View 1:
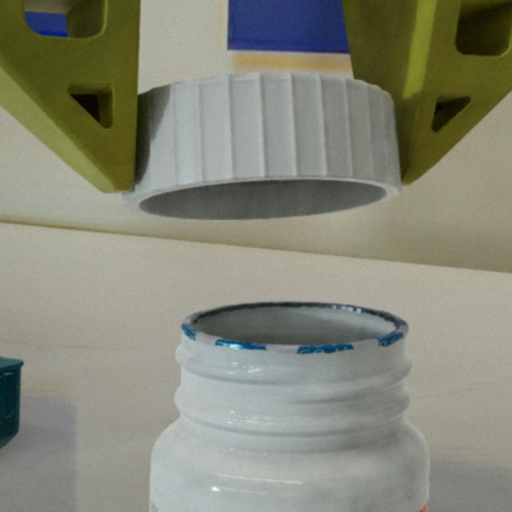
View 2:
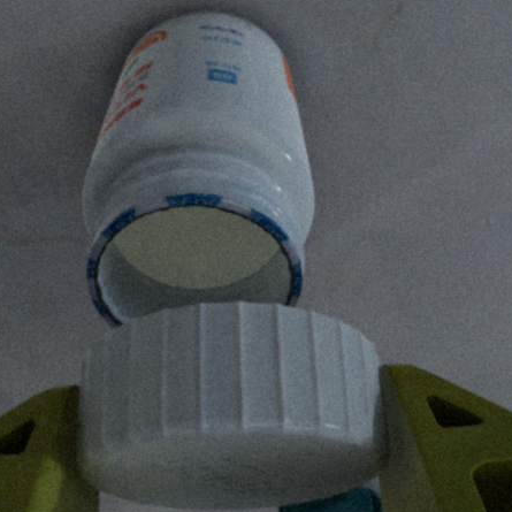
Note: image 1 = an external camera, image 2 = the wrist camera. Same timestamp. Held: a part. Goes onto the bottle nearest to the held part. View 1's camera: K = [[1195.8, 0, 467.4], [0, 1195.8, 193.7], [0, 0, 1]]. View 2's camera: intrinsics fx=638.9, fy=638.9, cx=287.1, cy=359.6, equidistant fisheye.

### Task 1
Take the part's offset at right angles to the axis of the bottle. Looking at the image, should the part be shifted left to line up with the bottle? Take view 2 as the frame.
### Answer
Yes

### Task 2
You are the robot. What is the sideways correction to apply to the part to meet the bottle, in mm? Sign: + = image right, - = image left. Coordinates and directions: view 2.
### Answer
-6 mm

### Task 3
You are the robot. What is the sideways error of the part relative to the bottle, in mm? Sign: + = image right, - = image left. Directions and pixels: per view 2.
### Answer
+6 mm

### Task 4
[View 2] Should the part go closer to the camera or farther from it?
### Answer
Farther

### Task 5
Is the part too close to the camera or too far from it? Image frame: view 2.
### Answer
Too close

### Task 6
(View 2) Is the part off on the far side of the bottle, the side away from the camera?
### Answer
No

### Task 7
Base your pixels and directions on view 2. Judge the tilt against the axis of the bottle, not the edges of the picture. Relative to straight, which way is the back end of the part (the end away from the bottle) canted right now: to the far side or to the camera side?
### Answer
Far side

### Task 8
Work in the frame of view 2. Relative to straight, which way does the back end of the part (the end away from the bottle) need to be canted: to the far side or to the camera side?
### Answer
Camera side
